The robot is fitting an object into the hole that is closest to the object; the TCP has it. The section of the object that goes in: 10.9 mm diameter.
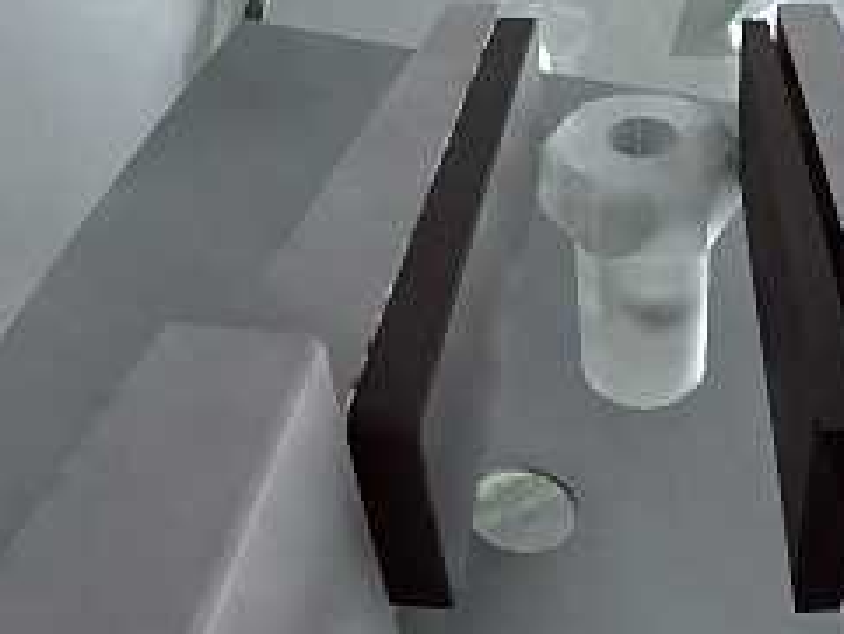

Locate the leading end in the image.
(643, 369)

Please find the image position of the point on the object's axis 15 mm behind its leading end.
(642, 239)

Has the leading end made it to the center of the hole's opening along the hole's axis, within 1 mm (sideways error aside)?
No

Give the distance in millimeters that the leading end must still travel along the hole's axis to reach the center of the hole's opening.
20 mm

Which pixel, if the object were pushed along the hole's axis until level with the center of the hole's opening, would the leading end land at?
(610, 502)

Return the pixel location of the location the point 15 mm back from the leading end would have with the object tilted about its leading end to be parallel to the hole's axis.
(675, 241)

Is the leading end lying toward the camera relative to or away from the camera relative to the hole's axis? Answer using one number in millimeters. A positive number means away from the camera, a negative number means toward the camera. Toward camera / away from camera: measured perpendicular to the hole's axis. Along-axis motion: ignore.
+3

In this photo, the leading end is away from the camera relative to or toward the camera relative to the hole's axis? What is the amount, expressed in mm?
3 mm away

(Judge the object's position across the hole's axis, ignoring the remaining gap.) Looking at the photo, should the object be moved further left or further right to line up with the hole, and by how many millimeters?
Further left, 9 mm

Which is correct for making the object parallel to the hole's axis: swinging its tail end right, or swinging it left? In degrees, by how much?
10 deg right

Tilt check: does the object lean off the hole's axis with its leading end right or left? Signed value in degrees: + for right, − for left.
+10
